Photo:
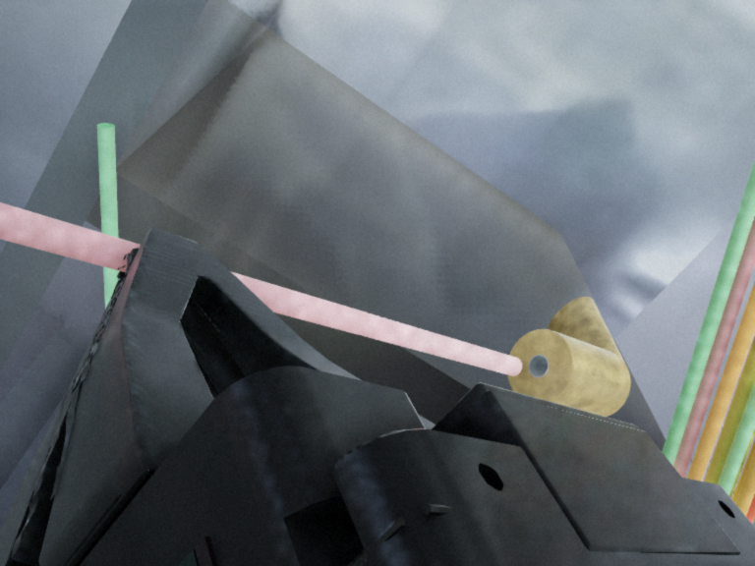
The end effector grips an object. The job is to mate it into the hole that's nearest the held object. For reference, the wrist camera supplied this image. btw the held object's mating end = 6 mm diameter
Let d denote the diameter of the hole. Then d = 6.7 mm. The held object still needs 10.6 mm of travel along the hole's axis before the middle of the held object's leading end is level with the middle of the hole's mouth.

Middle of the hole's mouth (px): [538, 366]
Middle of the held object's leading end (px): [514, 366]
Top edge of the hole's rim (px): [541, 355]
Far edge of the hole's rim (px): [529, 363]
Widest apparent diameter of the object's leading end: 19 px
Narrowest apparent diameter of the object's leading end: 16 px
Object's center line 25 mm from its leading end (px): [465, 352]
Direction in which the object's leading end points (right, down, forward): [0.68, 0.24, 0.69]
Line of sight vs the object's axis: 35°
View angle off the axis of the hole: 33°
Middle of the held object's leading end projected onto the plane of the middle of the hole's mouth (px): [532, 371]
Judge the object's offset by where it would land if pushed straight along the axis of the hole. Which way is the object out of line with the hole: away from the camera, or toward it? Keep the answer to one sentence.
It is out of line away from the camera.
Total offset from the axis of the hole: 3 mm
